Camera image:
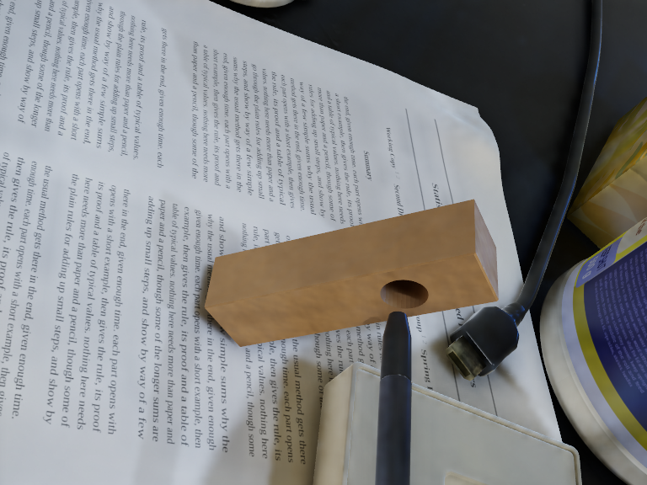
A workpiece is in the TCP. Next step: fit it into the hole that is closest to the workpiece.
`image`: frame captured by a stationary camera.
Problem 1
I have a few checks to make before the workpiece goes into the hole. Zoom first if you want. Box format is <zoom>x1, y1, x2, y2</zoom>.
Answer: <zoom>310, 220, 470, 380</zoom>
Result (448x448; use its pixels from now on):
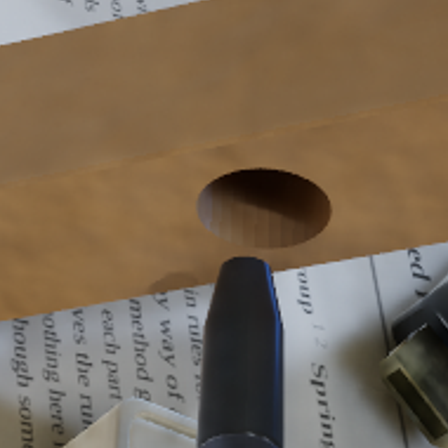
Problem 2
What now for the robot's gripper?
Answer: It's lined up and straight, so guide it straight in.
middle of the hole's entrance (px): (263, 209)
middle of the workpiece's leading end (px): (245, 262)
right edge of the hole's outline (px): (331, 212)
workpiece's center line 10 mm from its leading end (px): (243, 349)
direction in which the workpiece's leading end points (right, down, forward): [0.08, -0.77, 0.63]
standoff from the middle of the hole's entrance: 0.0055 m
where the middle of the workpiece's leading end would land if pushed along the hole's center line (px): (248, 217)
